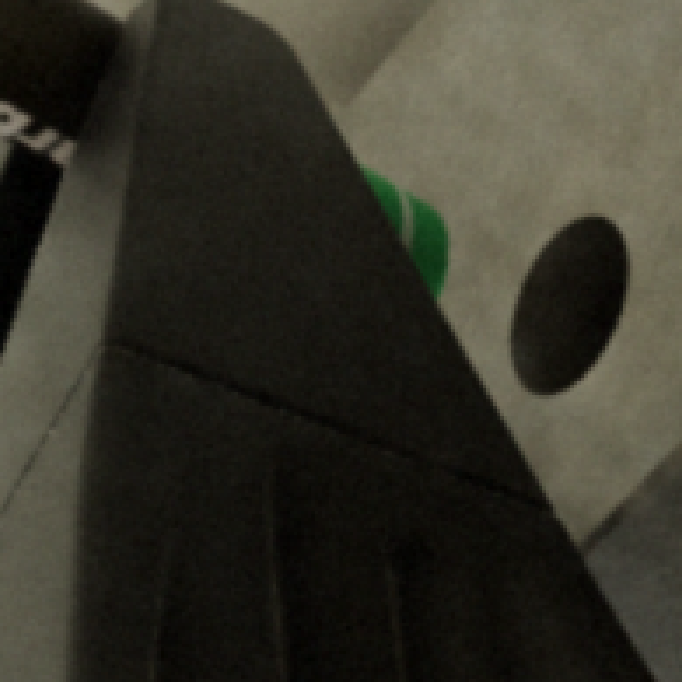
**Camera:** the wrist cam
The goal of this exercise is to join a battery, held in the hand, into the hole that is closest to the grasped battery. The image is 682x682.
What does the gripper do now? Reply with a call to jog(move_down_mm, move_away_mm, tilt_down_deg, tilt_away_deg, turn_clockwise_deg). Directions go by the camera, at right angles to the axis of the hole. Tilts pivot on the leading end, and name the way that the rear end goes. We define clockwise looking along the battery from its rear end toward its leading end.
jog(-4.4, 1.0, -1, 8, 0)
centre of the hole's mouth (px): x=567, y=303
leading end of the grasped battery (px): x=404, y=278
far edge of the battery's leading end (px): x=368, y=255
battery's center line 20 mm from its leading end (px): x=180, y=146
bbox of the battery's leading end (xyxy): [356, 207, 455, 354]
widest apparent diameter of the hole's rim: 189 px
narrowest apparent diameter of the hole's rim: 102 px
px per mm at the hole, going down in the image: 14.4
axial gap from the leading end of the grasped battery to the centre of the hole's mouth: 12 mm
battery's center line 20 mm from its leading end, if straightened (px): x=168, y=134
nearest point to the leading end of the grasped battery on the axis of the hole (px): x=427, y=216
